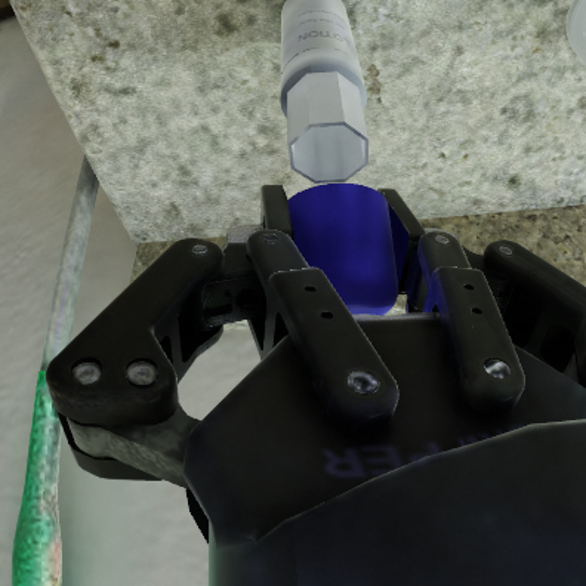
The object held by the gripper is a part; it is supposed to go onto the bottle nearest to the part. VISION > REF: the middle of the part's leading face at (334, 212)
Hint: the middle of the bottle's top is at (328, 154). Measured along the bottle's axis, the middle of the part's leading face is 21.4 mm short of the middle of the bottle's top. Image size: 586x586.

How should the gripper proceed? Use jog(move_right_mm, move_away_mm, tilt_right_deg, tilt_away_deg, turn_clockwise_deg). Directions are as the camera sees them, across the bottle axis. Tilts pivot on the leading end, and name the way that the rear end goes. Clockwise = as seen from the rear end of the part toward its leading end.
jog(0.0, -7.1, 0, -13, 0)
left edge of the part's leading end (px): (281, 217)
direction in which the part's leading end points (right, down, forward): [0.00, -0.88, 0.47]
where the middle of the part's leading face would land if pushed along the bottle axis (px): (330, 169)
